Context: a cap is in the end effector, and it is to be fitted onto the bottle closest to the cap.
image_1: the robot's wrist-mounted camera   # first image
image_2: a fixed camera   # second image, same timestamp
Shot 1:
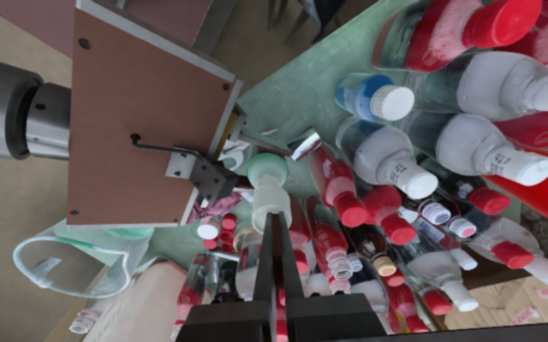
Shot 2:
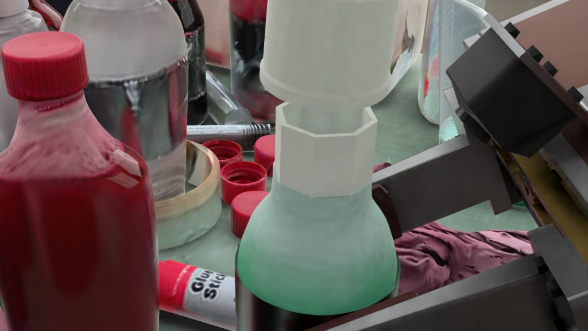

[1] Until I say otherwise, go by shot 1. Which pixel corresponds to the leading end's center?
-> (271, 200)
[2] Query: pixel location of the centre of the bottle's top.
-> (268, 196)
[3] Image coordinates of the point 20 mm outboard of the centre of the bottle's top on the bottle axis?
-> (268, 210)
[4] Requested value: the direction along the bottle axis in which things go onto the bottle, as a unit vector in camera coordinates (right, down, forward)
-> [-0.05, -0.47, 0.88]
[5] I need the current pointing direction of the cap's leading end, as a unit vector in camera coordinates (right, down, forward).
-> [-0.03, -0.43, 0.90]
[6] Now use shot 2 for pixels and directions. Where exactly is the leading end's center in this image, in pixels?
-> (324, 84)
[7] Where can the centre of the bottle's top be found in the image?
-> (326, 113)
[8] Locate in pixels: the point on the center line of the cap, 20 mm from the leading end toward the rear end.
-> (332, 4)
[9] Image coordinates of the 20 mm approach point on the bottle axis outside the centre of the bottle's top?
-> (331, 37)
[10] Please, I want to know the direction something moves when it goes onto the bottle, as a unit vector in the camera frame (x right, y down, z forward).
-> [-0.03, 0.86, 0.51]
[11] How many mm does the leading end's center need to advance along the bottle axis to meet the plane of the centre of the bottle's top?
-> 9.0 mm
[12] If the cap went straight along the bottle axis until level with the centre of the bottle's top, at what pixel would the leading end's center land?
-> (322, 118)
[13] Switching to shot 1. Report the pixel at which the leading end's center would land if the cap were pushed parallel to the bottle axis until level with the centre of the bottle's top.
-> (270, 194)
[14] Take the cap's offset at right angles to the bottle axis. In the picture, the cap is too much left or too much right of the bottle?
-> Too much right
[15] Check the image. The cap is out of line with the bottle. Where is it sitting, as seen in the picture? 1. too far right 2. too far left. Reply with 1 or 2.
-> 1
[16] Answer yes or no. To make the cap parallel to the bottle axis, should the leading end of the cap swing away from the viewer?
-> no
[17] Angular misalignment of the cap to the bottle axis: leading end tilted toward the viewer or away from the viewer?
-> away
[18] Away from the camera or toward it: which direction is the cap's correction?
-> Away from the camera.
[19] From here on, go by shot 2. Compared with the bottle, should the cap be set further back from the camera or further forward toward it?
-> Further back
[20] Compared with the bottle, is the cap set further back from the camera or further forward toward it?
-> Further forward
